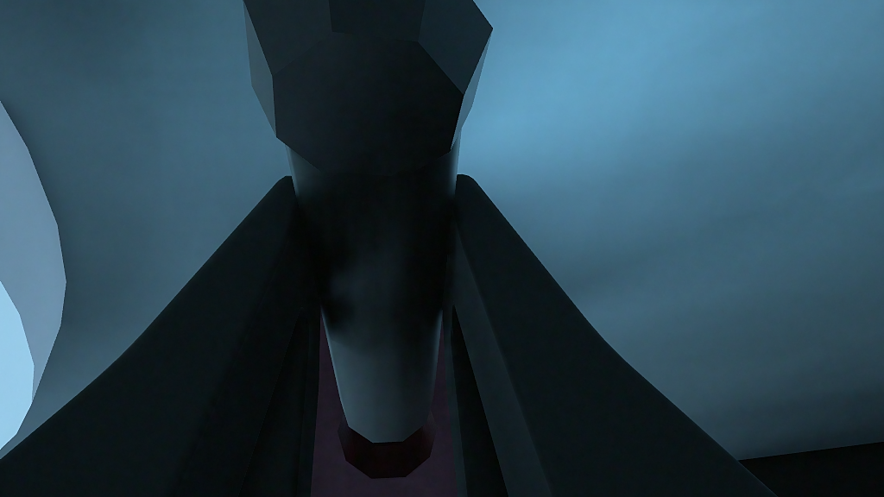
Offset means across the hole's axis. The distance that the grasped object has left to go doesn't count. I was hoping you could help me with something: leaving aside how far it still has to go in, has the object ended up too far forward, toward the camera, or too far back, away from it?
forward

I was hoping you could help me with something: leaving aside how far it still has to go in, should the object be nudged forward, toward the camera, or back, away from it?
back

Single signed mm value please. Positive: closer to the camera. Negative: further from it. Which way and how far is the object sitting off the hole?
3.3
